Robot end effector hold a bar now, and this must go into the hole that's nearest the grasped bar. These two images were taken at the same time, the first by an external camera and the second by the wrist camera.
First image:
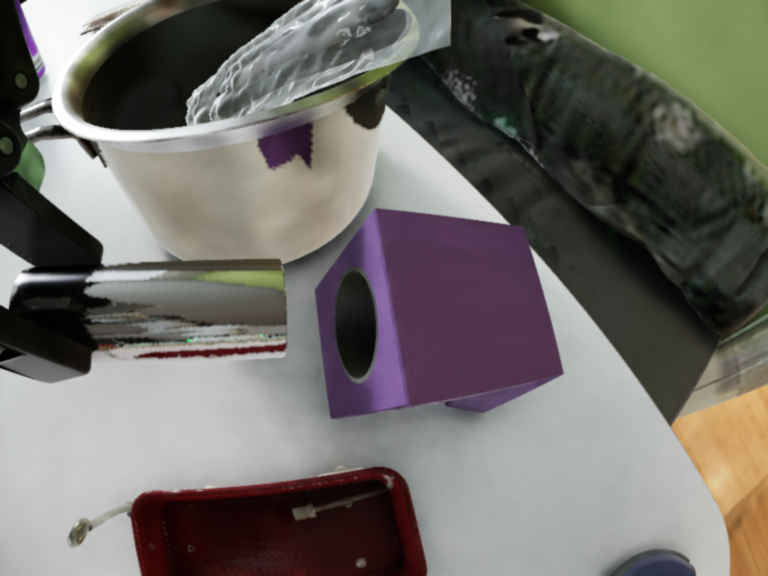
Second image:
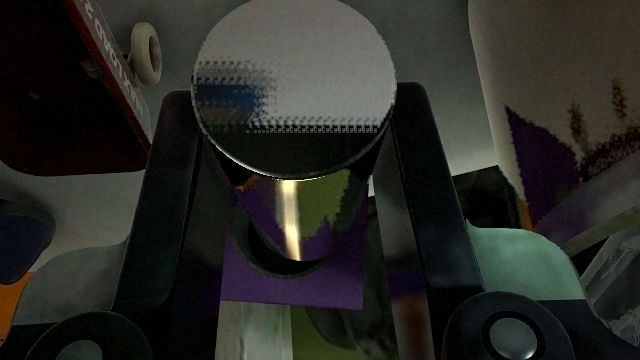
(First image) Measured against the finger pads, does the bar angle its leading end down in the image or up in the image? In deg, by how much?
0°
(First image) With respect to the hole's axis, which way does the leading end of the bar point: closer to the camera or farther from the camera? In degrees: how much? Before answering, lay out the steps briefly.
Leading end at [280, 307]
50 mm back along its center line: [111, 313]
If it were straight, that would be at [107, 308]
The difference has a component of 3.4 px farther from the camera
At about 0.87 px/mm, that's 3.4 / 0.87 = 3.9 mm
Its tail end leans asin(3.9 / 50) = 4° that way, so its leading end points closer to the camera
Answer: Closer, 4°
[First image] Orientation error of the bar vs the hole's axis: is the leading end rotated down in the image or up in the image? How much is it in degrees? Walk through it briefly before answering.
Leading end at [280, 307]
50 mm back along its center line: [111, 313]
If it were straight, that would be at [107, 308]
The difference has a component of 4.8 px down in the image
At about 3.66 px/mm, that's 4.8 / 3.66 = 1.3 mm
Its tail end leans asin(1.3 / 50) = 1° that way, so its leading end points up in the image
Answer: Up, 1°
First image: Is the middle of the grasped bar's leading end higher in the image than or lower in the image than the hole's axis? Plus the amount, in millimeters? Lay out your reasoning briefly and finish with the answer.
Leading end at [280, 307], hole at [353, 324]
Gap along the axis ≈ 20.9 mm
Pushed straight in, it lands at [349, 306]
Its miss has a component of 18.1 px up in the image
Scale that way ≈ 3.34 px/mm
Offset = 18.1 / 3.34 = 5.4 mm
Answer: Higher, 5.4 mm
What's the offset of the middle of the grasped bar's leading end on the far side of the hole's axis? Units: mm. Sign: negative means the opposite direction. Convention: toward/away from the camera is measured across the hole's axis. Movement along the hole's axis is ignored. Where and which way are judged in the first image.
2.9
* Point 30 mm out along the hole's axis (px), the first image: [251, 327]
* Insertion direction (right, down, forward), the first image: [0.90, 0.00, 0.44]
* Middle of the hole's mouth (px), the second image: [285, 221]
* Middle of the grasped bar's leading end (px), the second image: [304, 209]
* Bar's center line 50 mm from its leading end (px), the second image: [299, 148]
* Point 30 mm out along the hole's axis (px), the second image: [279, 207]
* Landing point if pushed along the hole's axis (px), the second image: [305, 218]
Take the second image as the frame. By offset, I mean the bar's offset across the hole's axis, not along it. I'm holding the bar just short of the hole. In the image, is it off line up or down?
up
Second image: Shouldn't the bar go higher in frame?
No
